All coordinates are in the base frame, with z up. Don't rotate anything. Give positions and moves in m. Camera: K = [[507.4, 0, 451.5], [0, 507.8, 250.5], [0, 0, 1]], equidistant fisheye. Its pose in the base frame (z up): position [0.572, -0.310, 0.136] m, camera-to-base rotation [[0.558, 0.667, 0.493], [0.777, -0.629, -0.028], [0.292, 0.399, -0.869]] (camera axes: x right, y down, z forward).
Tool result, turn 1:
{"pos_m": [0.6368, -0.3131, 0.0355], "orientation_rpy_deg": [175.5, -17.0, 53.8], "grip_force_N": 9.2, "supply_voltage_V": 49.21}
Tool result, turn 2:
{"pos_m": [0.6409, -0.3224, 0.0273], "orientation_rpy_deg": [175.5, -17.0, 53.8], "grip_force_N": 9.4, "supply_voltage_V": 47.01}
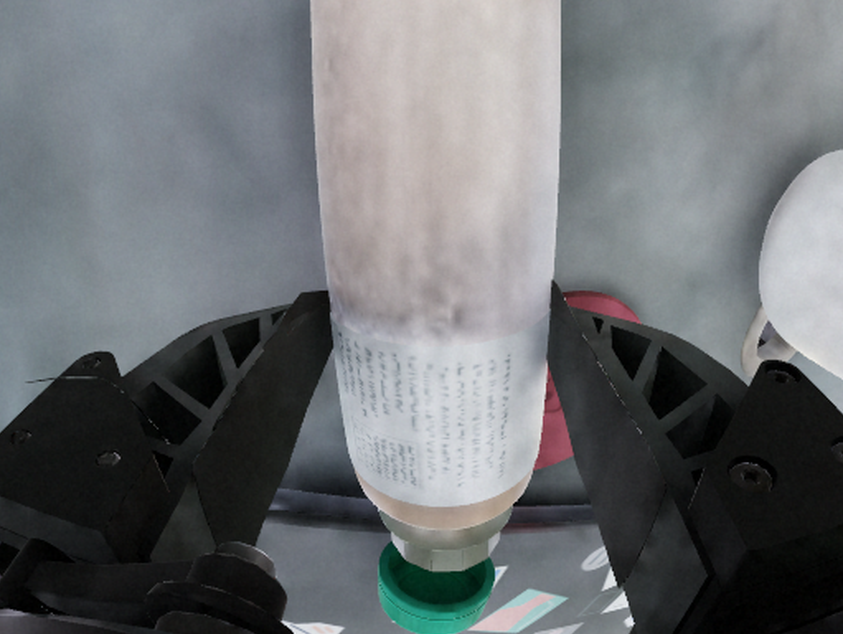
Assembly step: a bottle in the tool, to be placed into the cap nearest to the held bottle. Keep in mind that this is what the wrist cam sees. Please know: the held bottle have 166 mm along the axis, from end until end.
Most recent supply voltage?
47.01 V
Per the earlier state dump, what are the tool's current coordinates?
[0.6409, -0.3224, 0.0273]
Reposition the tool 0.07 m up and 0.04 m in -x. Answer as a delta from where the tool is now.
[-0.0400, 0.0000, 0.0700]
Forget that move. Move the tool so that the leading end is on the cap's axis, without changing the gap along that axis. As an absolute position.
[0.6408, -0.3226, 0.0269]
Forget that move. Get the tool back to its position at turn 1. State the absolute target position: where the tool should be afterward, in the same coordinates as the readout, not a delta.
[0.6368, -0.3131, 0.0355]
